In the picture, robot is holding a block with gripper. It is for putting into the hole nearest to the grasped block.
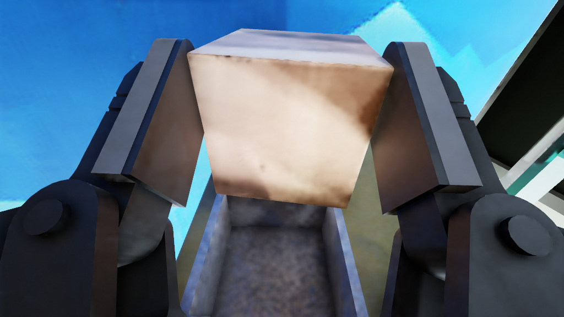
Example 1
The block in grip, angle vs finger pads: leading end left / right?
left
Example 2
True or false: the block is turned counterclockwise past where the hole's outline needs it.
False
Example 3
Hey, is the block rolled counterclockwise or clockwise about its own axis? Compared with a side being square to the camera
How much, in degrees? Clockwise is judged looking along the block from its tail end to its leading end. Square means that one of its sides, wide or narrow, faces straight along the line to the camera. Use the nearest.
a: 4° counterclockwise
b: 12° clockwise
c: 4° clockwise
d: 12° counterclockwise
c
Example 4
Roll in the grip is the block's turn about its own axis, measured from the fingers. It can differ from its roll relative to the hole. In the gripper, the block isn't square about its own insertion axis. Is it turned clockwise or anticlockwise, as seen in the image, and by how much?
clockwise, 4°
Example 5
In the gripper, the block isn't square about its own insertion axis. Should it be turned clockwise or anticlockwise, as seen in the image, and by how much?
anticlockwise, 4°
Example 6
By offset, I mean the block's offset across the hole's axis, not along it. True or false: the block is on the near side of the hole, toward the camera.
False
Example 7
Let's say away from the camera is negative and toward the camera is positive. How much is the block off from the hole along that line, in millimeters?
-30 mm
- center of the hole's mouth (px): [276, 240]
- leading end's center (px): [286, 161]
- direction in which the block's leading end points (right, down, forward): [-0.04, 0.79, 0.61]
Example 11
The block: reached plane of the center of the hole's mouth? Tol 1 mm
no
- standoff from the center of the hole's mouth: 16 mm
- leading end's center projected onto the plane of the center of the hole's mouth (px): [285, 186]
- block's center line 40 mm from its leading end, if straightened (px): [292, 70]
